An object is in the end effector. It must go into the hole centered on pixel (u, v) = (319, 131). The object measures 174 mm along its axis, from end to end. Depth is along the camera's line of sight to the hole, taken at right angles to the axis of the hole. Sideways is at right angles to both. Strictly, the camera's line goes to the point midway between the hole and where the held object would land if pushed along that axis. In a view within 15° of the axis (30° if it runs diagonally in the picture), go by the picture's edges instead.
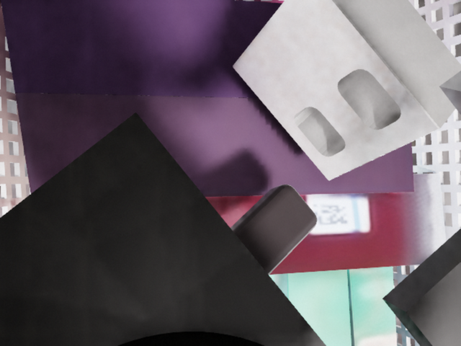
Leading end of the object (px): (298, 202)
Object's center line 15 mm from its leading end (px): (276, 223)
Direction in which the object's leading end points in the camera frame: [0.68, -0.57, 0.46]
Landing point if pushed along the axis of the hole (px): (326, 171)
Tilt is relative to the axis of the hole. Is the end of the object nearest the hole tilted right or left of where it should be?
right
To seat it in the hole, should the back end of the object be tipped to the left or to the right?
right
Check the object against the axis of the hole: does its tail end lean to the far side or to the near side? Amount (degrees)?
2° to the far side
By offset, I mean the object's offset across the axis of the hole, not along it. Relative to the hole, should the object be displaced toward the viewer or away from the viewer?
Toward the viewer
